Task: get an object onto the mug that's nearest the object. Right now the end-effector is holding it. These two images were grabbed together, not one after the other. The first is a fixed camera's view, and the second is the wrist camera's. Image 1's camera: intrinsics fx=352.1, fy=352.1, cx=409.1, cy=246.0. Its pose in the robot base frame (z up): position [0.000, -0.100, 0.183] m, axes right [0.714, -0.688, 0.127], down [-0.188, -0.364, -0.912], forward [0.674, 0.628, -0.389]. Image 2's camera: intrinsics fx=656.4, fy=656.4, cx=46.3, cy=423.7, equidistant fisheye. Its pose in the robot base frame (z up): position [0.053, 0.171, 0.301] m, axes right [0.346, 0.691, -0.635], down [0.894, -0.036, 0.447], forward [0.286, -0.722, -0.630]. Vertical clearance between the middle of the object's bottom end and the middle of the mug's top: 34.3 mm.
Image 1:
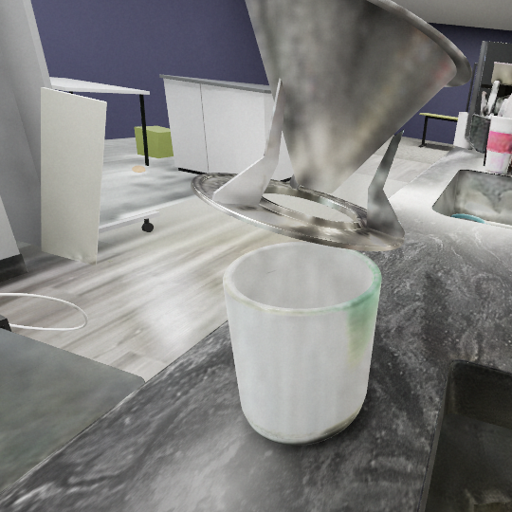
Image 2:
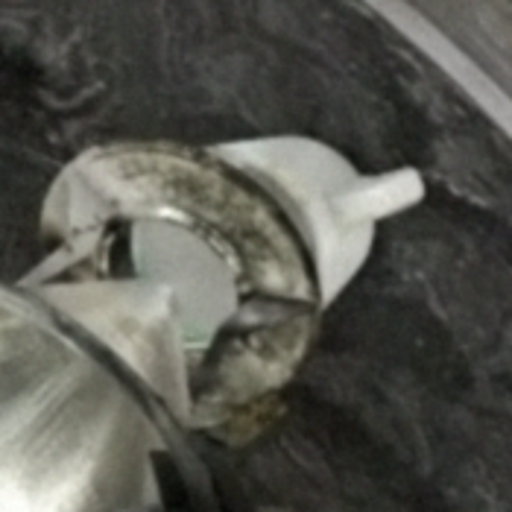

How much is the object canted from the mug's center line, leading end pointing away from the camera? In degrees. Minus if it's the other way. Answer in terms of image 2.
-6

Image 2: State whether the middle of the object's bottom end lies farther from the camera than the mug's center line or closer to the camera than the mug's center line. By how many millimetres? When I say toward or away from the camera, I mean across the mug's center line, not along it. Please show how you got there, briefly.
Image 2: leading end at (172, 282), mug at (221, 257)
Image 1: leading end at (308, 210), mug at (307, 269)
Let g be the gap along the axis, d the offset away from image 2's camera, and s the offset downward in image 2
s ≈ -1.0 mm
In image 2 it looks 18.2 mm out along the axis: 0.5 g + 0.86 d = 18.2
In image 1 it looks 29.7 mm out along the axis: 0.88 g - 0.33 d + 0.33 s = 29.7
Solving: g = 34.5 mm, d = 1.1 mm
Final answer: Farther, 1.1 mm

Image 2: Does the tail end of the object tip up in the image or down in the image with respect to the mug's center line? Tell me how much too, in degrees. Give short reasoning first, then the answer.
Leading end at (172, 282)
50 mm back along its center line: (92, 377)
If it were straight, that would be at (79, 337)
The difference has a component of 41.9 px down in the image
At about 3.67 px/mm, that's 41.9 / 3.67 = 11.4 mm
Its tail end leans asin(11.4 / 50) = 13° that way, so its leading end points up in the image
Final answer: Down, 13°
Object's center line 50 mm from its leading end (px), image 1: (336, 108)
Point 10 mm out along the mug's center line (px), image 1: (307, 253)
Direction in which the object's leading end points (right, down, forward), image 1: [-0.33, 0.92, 0.24]
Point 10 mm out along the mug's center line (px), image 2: (209, 264)
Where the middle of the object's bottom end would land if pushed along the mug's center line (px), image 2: (218, 256)
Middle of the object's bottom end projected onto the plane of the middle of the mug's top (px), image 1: (307, 271)
